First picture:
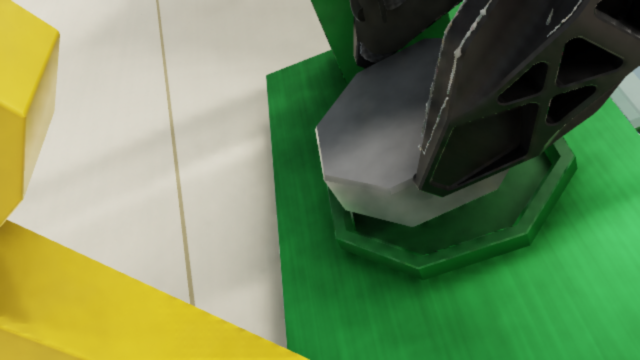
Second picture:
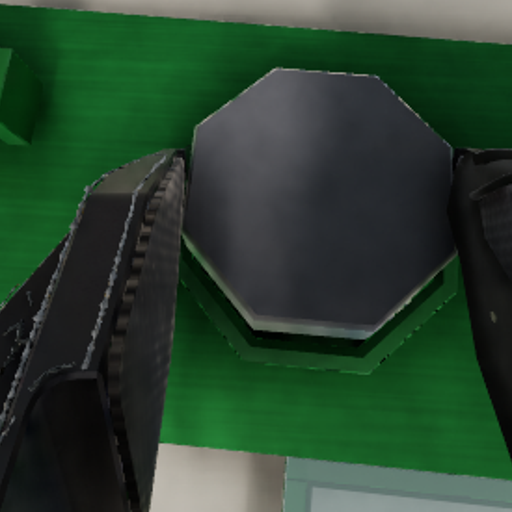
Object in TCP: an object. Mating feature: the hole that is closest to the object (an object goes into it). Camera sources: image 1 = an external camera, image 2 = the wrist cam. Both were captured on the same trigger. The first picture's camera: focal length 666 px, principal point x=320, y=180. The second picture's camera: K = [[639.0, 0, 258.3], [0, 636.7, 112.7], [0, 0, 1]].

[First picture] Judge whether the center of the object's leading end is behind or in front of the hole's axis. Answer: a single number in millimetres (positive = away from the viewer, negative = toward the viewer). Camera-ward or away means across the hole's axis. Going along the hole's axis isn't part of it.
-0.6
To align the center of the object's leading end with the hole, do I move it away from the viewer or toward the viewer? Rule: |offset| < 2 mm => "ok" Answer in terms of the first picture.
ok
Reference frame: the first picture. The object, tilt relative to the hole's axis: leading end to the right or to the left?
right
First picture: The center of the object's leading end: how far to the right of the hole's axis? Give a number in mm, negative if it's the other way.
-0.5
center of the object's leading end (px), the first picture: x=430, y=144
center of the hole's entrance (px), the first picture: x=439, y=165
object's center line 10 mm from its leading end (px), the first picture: x=412, y=112
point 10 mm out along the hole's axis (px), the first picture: x=428, y=133
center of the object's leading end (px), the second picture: x=314, y=207
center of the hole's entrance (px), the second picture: x=314, y=217
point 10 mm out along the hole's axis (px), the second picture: x=318, y=208
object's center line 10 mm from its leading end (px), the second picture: x=320, y=189
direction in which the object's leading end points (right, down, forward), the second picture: [-0.01, 0.43, 0.90]
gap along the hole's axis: 7.4 mm
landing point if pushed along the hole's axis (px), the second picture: x=312, y=214
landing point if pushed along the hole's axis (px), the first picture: x=438, y=167
